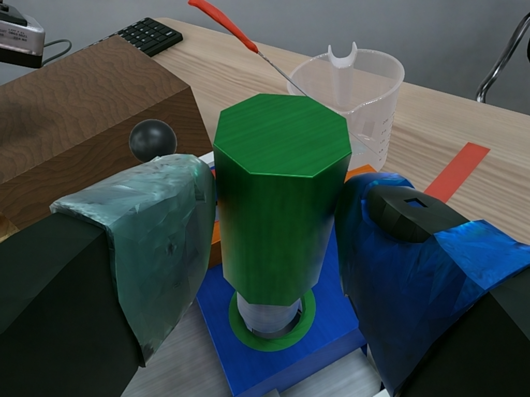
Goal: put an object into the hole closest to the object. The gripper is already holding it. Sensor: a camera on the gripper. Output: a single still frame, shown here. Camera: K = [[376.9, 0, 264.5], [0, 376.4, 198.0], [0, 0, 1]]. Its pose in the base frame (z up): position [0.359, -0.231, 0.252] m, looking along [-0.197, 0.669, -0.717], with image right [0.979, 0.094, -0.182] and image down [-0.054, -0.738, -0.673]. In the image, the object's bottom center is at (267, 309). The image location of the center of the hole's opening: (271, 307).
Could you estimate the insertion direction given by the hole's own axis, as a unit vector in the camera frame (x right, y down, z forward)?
[0.18, 0.67, 0.72]
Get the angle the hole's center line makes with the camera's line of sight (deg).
29°
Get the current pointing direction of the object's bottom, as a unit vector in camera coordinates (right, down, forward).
[-0.04, 0.68, 0.73]
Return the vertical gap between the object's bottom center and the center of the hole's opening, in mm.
6.1 mm
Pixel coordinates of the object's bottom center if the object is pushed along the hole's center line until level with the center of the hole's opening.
(270, 318)
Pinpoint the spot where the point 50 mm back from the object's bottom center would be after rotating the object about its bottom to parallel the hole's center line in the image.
(221, 189)
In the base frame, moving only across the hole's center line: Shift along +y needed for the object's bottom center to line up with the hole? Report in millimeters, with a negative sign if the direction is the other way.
3.7
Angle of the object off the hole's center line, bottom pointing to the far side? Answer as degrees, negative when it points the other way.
4
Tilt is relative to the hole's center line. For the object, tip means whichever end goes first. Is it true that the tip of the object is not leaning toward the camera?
Yes
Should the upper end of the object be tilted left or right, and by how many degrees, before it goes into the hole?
Left, 12 degrees
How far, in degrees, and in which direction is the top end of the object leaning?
12° to the right
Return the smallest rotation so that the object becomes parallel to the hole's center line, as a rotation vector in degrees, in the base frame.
[1, -13, 0]
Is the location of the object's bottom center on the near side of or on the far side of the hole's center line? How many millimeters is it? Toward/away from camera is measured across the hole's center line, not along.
Near side, 3.4 mm
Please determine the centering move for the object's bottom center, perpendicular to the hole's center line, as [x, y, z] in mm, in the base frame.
[-0.1, 3.7, 0.0]
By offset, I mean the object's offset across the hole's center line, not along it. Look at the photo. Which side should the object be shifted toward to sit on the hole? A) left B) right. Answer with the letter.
B
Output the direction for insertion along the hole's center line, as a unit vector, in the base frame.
[0.00, 0.00, -1.00]
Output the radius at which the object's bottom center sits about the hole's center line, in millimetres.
3.7 mm
